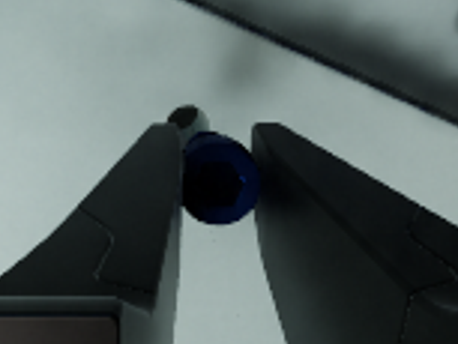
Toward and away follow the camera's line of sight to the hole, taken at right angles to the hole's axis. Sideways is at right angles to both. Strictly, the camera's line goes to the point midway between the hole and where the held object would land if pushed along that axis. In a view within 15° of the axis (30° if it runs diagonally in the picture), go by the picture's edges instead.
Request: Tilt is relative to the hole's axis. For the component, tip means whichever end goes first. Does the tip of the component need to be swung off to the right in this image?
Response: No.

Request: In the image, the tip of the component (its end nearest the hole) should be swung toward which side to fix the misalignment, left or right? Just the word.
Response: left

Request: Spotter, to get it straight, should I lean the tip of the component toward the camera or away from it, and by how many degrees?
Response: Toward the camera, 10.0°

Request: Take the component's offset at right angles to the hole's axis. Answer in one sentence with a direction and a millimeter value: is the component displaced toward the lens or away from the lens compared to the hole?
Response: It is displaced 2.0 mm away from the lens.
